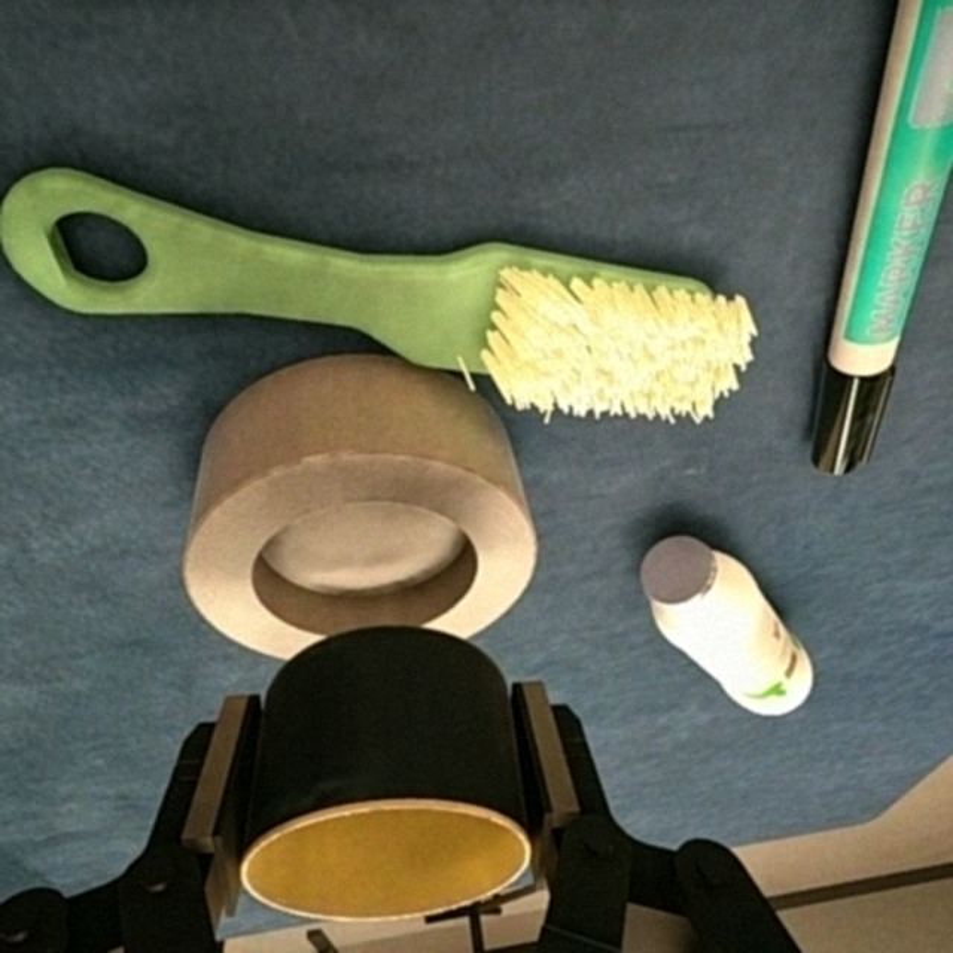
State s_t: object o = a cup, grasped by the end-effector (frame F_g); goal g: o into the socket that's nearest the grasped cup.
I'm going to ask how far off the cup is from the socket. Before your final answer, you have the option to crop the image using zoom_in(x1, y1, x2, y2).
zoom_in(100, 370, 630, 900)
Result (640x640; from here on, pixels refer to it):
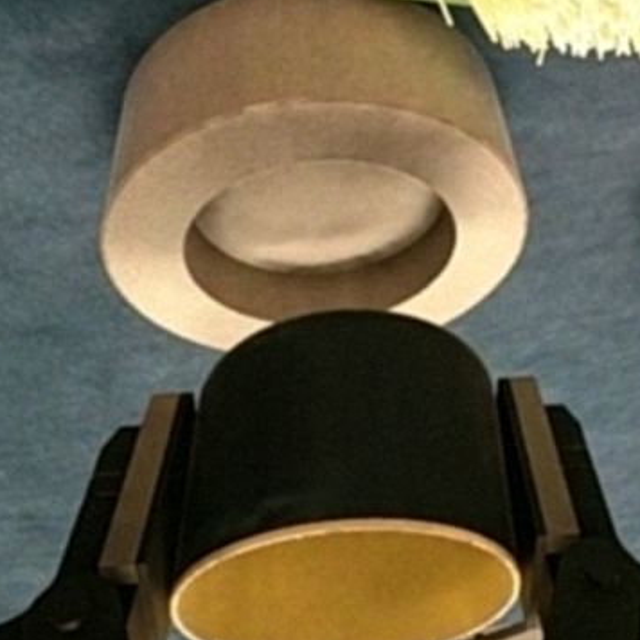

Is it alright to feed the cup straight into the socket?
Not yet. Tilt the cup's rear end 4° to the right and 4° further from the camera, pivoting on its leading end. Move the cup 3.6 mm to the left and 4.5 mm nearer to the camera. Then guide it straight in.

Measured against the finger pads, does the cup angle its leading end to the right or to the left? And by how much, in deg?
0°
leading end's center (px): [349, 383]
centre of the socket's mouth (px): [324, 251]
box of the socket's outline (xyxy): [182, 159, 456, 325]
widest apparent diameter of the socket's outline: 275 px
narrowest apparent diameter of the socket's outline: 164 px
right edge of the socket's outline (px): [456, 240]
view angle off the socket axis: 53°
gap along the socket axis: 29.9 mm
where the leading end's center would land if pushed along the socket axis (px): [340, 262]
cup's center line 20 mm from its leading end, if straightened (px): [356, 482]
